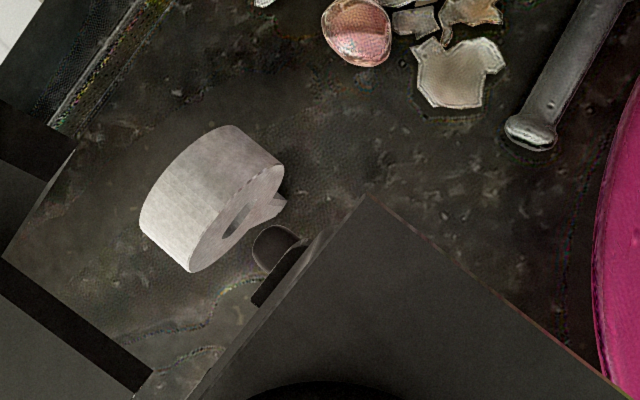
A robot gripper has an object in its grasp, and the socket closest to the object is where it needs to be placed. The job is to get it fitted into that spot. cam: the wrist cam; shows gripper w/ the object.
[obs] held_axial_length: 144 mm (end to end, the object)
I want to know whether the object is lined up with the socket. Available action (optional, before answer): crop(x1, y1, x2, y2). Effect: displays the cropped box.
crop(200, 180, 300, 280)
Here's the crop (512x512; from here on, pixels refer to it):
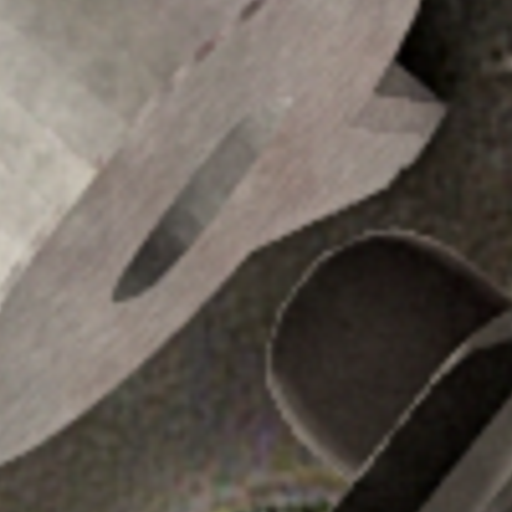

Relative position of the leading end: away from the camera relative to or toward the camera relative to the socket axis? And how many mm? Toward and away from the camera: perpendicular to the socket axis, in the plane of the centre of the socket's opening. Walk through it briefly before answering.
Leading end at [306, 282], socket at [201, 200]
Gap along the axis ≈ 11.8 mm
Pushed straight in, it lands at [194, 187]
Its miss has a component of 13.3 px toward the camera
Scale that way ≈ 2.92 px/mm
Offset = 13.3 / 2.92 = 4.6 mm
=> Toward, 4.6 mm

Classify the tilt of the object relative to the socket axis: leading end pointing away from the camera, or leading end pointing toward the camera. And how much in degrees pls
Away, 1 degree

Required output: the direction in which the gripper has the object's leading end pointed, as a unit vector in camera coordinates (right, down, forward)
[-0.76, -0.63, 0.14]

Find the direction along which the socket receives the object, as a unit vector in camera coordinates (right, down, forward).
[-0.77, -0.63, 0.12]

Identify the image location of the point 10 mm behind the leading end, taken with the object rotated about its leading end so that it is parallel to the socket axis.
[402, 363]
